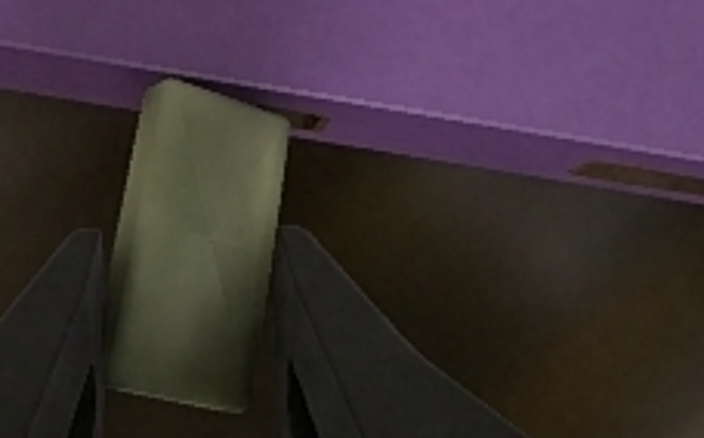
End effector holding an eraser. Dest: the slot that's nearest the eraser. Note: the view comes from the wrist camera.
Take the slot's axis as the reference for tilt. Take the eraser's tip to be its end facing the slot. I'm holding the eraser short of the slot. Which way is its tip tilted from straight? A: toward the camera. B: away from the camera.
B
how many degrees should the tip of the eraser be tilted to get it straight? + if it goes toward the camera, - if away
+5.8°
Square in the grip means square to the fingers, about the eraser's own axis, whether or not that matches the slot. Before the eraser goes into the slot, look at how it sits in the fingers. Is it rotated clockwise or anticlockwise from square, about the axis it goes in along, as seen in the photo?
It's rotated clockwise from square.
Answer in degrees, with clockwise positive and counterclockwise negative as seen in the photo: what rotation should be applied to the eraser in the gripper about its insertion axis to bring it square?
-27.5°
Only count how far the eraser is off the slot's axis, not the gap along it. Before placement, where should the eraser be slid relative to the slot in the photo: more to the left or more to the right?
It should be slid more to the right.
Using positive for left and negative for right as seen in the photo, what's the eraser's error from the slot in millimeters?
+3 mm
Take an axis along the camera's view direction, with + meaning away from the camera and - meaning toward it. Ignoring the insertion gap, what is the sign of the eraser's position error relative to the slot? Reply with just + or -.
-
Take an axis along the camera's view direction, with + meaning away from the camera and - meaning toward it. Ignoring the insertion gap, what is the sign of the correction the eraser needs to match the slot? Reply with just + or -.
+
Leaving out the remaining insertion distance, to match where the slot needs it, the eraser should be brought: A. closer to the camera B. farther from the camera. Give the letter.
B
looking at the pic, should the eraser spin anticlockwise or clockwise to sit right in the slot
anticlockwise
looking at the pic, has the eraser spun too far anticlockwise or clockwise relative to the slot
clockwise
